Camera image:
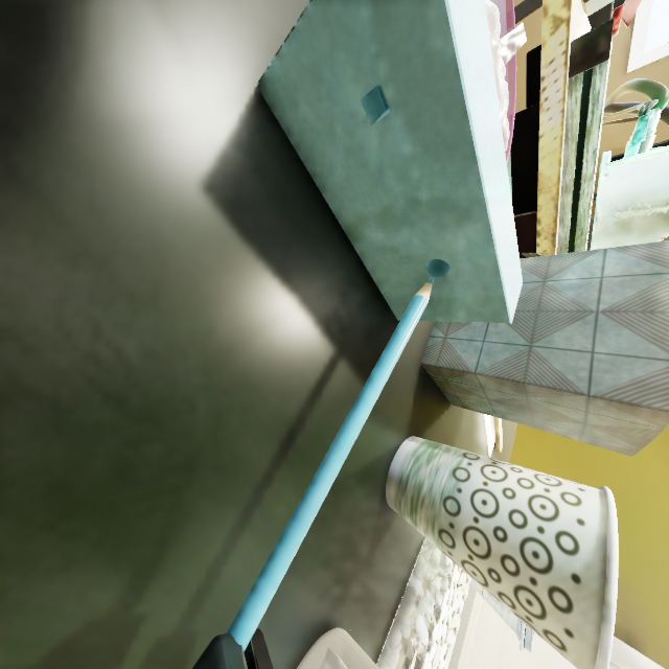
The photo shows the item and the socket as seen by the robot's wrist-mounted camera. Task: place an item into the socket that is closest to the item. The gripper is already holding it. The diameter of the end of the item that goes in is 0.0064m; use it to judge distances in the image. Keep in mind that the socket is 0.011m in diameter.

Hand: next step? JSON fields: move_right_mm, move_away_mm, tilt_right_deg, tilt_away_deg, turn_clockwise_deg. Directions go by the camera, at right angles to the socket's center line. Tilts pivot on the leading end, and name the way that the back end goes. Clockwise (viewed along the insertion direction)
{"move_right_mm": 0.3, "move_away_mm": -0.2, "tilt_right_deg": 2, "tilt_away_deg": -5, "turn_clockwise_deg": 0}
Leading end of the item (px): (433, 277)
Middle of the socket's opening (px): (437, 268)
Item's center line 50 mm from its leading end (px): (385, 365)
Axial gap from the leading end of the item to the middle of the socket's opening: 6.1 mm
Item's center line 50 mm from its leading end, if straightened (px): (390, 364)
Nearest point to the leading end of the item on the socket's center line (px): (433, 277)
